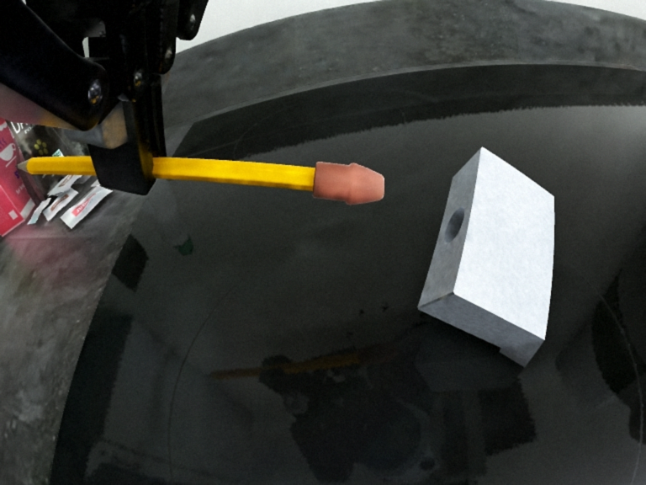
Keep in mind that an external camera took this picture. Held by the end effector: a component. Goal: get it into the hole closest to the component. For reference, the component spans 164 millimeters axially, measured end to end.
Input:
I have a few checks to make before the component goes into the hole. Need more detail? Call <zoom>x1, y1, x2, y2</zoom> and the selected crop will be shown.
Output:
<zoom>200, 0, 570, 370</zoom>
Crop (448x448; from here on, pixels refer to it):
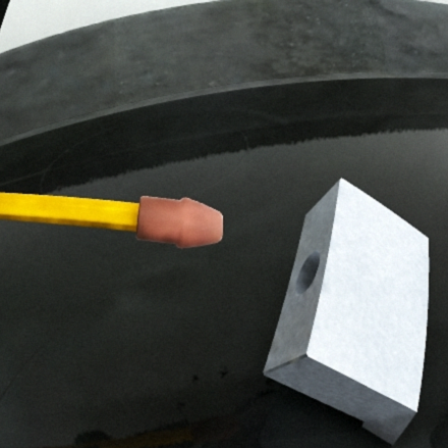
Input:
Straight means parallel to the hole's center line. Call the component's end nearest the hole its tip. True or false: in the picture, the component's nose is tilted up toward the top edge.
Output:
True
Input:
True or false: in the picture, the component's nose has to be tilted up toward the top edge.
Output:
False
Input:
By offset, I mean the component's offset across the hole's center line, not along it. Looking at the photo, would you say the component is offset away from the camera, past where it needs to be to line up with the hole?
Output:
No
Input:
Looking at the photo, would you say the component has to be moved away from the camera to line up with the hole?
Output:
Yes
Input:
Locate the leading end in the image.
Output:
[221, 227]
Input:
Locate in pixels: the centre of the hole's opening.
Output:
[307, 272]
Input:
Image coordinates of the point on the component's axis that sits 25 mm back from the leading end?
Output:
[128, 216]
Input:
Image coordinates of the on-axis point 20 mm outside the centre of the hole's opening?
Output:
[249, 241]
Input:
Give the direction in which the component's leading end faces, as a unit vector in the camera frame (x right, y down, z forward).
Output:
[0.99, 0.11, 0.02]
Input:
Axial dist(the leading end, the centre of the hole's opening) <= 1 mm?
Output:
no
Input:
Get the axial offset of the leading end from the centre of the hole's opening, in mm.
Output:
29.4
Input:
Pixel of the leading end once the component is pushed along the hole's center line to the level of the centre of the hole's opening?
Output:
[313, 276]
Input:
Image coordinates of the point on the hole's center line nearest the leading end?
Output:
[220, 225]
